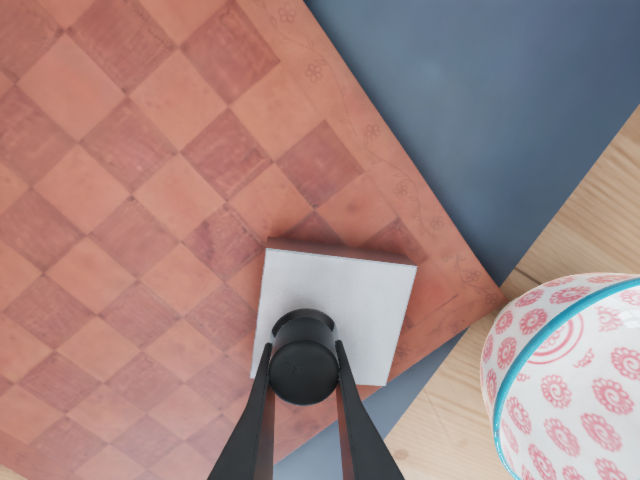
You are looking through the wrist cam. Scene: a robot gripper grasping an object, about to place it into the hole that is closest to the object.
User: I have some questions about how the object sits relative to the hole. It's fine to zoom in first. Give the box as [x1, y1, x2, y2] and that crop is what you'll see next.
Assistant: [240, 310, 360, 430]
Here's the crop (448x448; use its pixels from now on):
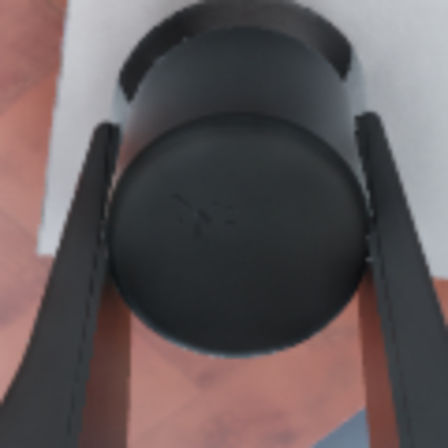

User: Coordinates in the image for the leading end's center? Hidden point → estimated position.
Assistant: [242, 130]

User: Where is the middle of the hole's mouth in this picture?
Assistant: [241, 108]

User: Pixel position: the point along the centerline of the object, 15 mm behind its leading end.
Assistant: [239, 197]

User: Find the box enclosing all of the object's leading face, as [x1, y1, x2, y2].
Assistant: [128, 24, 355, 232]

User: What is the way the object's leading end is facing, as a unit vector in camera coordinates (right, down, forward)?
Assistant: [-0.03, -0.19, 0.98]

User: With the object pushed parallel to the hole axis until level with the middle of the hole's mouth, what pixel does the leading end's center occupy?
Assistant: [240, 109]

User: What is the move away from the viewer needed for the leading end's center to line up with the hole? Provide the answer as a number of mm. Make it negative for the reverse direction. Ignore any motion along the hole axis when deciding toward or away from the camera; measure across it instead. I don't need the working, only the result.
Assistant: -0.2

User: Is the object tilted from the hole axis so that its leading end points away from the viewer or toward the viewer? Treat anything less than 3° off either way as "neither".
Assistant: Away
